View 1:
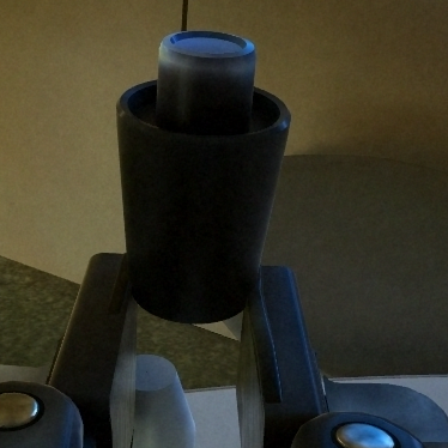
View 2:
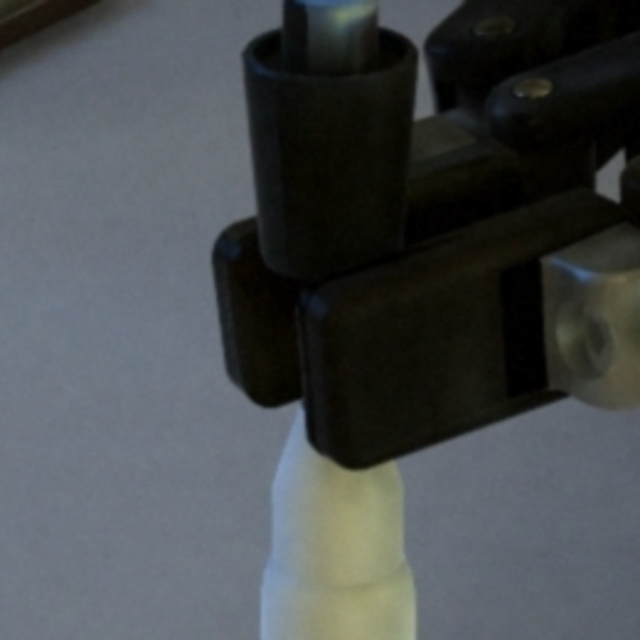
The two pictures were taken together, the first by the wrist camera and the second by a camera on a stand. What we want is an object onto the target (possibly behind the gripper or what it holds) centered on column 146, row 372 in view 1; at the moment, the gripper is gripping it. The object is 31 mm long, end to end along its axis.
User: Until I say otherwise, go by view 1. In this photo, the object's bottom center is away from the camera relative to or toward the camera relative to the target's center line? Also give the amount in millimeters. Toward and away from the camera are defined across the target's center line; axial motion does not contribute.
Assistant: 2.4 mm toward
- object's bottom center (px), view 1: (191, 289)
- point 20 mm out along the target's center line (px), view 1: (151, 242)
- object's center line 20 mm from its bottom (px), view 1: (201, 137)
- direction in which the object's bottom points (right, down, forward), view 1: [-0.06, 0.84, 0.53]
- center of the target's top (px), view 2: (337, 403)
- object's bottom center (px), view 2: (331, 256)
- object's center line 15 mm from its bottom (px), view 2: (330, 127)
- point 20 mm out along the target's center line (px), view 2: (336, 233)
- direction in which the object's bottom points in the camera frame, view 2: [0.03, 0.92, 0.40]
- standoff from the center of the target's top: 15.0 mm
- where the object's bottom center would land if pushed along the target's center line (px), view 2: (332, 383)
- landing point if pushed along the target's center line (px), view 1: (184, 385)
